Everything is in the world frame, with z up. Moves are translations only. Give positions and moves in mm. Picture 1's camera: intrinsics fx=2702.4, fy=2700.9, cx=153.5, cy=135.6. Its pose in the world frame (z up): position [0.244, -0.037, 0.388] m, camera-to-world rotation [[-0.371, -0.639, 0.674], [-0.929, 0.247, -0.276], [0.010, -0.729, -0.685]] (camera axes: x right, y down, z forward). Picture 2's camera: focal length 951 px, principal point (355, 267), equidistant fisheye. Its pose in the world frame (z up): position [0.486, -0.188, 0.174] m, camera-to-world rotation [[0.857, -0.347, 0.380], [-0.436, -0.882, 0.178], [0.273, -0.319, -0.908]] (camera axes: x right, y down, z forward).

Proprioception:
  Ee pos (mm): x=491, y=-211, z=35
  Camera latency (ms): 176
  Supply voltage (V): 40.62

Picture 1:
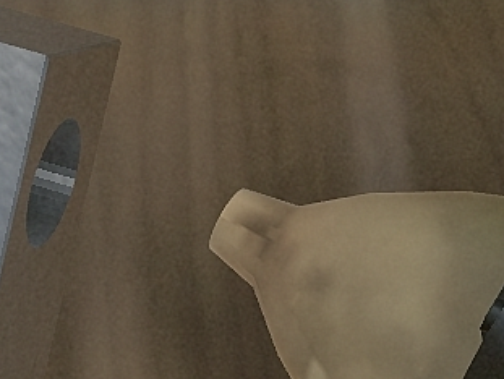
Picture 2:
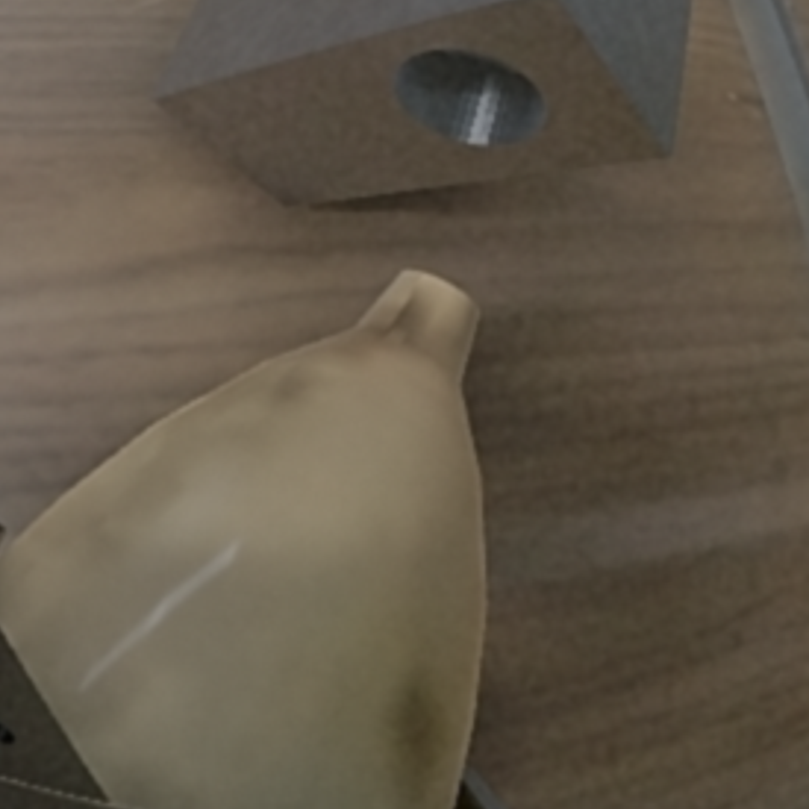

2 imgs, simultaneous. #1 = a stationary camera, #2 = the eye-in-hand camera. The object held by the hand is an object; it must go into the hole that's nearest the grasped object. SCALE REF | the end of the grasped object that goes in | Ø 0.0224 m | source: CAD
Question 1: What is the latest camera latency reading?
176 ms
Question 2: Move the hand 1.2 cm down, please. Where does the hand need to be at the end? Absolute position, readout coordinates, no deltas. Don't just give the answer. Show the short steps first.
Now at x=491, y=-211, z=35
Move by x=0, y=0, z=-12
x: 491 + 0 = 491
y: -211 + 0 = -211
z: 35 - 12 = 23
Final answer: x=491, y=-211, z=23
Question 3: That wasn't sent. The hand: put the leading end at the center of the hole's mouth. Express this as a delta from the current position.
x=18, y=24, z=0
